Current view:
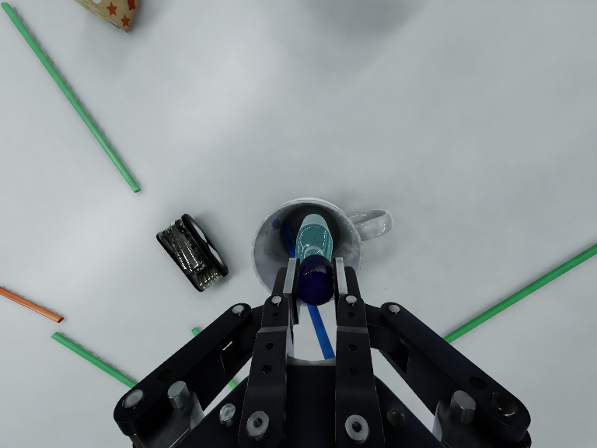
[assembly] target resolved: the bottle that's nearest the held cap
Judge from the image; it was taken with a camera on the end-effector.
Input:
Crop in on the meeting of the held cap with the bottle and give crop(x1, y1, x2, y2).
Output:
crop(270, 220, 370, 320)
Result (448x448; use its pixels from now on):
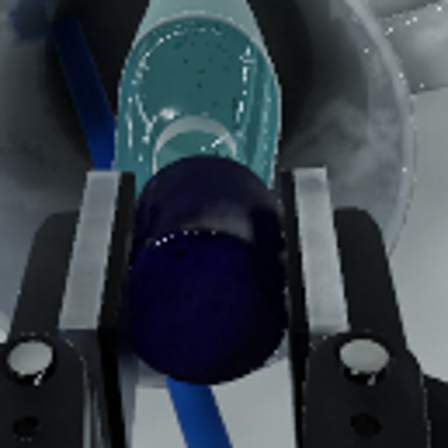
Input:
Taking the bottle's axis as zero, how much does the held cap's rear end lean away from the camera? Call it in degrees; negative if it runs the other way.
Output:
6.8
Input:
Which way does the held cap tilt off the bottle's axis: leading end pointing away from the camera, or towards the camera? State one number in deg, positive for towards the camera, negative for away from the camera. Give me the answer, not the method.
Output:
6.8
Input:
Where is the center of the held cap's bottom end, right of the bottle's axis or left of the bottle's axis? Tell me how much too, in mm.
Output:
Right, 1.7 mm
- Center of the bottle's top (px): (197,157)
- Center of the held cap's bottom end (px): (206,221)
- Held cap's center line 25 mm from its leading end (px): (202,305)
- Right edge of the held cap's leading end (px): (279,224)
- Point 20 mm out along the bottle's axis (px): (196,190)
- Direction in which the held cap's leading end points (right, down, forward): [0.09, -0.27, 0.96]
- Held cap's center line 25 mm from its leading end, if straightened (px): (205,284)
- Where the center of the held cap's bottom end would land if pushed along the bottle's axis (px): (206,160)
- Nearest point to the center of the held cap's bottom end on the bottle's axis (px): (195,218)
